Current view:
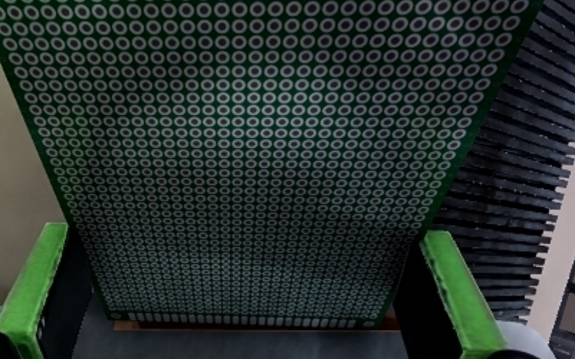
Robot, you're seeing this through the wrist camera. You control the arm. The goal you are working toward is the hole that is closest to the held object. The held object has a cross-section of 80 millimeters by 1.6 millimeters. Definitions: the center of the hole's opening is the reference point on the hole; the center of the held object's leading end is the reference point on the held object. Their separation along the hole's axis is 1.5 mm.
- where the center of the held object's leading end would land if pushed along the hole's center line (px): (240, 324)
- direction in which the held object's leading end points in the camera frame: [0.05, 0.54, 0.84]
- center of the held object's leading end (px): (240, 322)
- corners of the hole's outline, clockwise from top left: (133, 311), (414, 312), (418, 330), (131, 329)
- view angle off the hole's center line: 28 degrees
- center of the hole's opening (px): (271, 320)
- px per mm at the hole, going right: 3.4
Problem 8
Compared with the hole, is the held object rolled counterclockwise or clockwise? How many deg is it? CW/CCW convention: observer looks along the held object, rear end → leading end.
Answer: clockwise, 1 degree
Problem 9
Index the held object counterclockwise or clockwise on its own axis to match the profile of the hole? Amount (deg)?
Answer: counterclockwise, 1 degree
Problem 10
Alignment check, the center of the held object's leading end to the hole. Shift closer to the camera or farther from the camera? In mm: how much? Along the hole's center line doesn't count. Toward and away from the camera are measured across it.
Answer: farther, 2.0 mm
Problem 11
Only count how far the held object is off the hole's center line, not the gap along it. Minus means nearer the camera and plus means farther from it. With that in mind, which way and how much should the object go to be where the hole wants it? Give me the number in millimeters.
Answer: +2.0 mm
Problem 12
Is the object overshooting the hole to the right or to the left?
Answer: left
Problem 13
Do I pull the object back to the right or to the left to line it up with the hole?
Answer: right
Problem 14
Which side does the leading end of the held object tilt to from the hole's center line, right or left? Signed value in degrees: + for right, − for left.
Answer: -1
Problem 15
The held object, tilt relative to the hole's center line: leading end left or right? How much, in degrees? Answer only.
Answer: left, 1 degree
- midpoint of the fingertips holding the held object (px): (241, 236)
